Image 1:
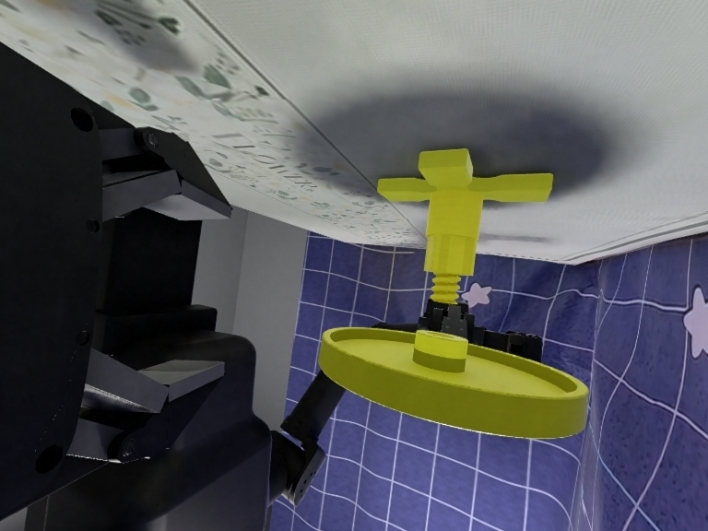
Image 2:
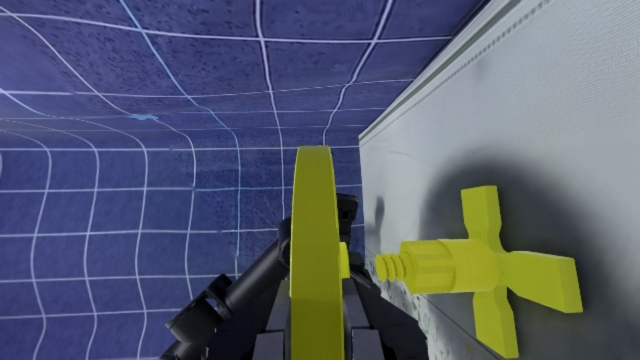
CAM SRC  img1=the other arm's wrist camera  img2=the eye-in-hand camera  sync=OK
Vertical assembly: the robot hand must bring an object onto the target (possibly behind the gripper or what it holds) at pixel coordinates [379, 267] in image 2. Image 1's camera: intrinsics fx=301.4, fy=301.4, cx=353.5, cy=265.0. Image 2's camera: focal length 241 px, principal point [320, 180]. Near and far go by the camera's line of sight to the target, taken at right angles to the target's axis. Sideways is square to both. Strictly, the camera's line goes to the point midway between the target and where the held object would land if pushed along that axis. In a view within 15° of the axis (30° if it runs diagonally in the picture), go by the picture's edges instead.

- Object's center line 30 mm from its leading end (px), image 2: [308, 269]
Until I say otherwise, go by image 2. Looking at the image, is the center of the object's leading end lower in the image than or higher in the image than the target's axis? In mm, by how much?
Lower, 0.3 mm
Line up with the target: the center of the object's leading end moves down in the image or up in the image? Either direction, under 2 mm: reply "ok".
ok
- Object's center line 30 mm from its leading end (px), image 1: [436, 372]
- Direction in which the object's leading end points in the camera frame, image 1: [0.15, -0.99, 0.07]
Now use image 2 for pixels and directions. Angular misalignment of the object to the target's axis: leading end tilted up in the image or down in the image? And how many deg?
Down, 1 degree
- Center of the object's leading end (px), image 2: [346, 269]
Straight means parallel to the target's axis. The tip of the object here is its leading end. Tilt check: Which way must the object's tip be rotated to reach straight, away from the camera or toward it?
The tip must be rotated 3° away from the camera.
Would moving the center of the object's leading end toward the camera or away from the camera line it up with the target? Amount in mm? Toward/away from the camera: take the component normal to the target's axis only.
Away, 2.6 mm
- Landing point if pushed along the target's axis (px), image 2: [380, 267]
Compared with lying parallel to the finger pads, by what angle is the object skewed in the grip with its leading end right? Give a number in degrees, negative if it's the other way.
90
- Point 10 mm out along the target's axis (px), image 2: [367, 267]
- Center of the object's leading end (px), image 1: [441, 335]
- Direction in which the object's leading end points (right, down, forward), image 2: [1.00, -0.02, 0.02]
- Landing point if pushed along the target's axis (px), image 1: [445, 302]
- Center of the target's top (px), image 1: [444, 302]
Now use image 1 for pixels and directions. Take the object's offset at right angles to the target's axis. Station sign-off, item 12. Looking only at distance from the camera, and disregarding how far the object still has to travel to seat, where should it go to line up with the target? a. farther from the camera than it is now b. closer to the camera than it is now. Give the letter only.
b
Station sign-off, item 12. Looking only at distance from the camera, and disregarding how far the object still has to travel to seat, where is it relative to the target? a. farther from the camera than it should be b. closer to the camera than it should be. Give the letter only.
a
